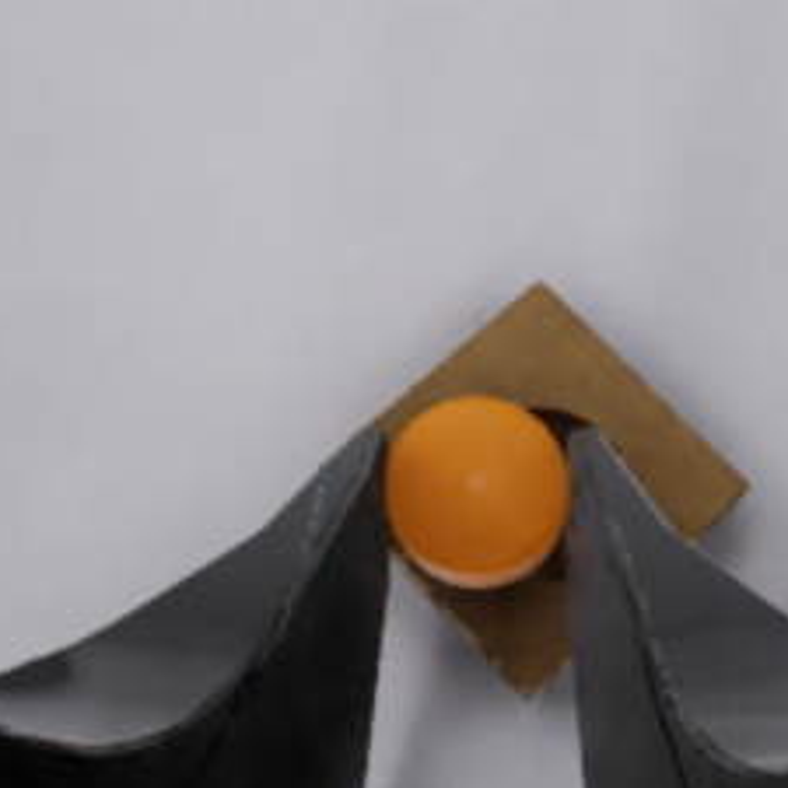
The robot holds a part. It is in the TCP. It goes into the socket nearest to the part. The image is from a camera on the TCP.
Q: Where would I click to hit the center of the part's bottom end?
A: (478, 502)
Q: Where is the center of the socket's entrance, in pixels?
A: (539, 493)
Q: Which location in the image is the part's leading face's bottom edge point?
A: (477, 588)
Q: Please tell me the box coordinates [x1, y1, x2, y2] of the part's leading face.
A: [390, 418, 567, 588]
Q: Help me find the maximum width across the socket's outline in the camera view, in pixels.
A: 182
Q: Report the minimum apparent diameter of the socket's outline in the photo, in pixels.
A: 174
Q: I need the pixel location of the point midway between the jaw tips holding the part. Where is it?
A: (473, 417)
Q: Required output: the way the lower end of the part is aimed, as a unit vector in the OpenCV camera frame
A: [-0.01, 0.47, 0.88]
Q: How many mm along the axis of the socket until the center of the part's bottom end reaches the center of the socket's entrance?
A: Unclear when looking along the axis: about 0 to 15 mm. A look from the side would help.
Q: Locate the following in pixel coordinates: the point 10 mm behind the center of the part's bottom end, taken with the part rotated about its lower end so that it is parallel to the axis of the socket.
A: (477, 482)
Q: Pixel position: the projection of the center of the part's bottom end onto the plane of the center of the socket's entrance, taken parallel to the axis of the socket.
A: (479, 516)
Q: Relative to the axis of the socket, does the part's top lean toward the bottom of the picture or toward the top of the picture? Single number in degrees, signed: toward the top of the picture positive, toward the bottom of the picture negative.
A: -0.9
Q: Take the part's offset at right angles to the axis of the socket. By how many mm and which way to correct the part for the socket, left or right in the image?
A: 7.5 mm right
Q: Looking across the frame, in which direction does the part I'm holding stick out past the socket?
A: To the left.
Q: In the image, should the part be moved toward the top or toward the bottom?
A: Top
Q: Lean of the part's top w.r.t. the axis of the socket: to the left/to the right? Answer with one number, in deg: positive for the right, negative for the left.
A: -1.1
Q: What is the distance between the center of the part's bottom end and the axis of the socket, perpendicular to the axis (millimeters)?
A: 8.1
